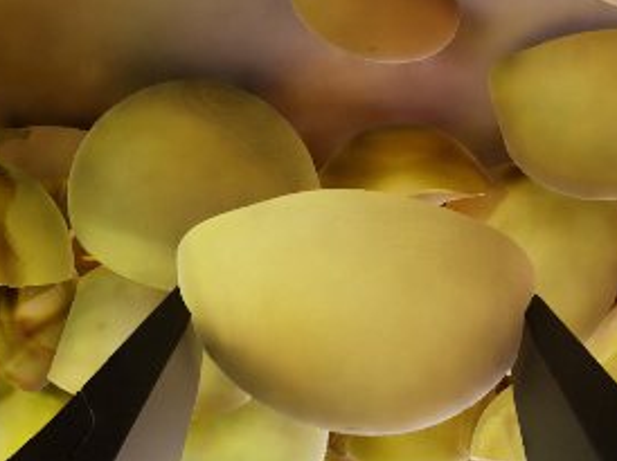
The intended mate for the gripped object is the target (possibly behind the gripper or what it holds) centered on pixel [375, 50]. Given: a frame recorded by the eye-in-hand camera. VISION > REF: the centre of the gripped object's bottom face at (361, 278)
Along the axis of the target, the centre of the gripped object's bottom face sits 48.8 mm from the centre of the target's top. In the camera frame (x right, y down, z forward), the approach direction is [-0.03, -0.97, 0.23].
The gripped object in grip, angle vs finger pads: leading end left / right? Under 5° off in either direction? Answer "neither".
neither

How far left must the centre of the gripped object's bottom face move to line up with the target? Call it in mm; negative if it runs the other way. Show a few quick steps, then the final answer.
Leading end at (361, 278), target at (375, 50)
Gap along the axis ≈ 48.8 mm
Pushed straight on, it lands at (357, 49)
Its miss has a component of 17.9 px left
Scale that way ≈ 4.81 px/mm
Offset = 17.9 / 4.81 = 3.7 mm
Answer: -3.7

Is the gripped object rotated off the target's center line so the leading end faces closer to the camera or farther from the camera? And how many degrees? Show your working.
If it were straight, the gripped object would be seen about 77° from end-on
It's seen about 65° from end-on
Its tail end leans 77 - 65 = 12° closer to the camera, so its leading end points farther from the camera
Answer: farther, 12°

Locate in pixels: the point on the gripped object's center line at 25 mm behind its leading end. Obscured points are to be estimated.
(362, 406)

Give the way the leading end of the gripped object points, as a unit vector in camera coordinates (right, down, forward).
[-0.02, -0.91, 0.41]

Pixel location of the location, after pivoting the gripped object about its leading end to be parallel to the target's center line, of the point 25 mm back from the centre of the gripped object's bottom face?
(364, 411)

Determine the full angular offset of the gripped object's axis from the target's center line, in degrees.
11°
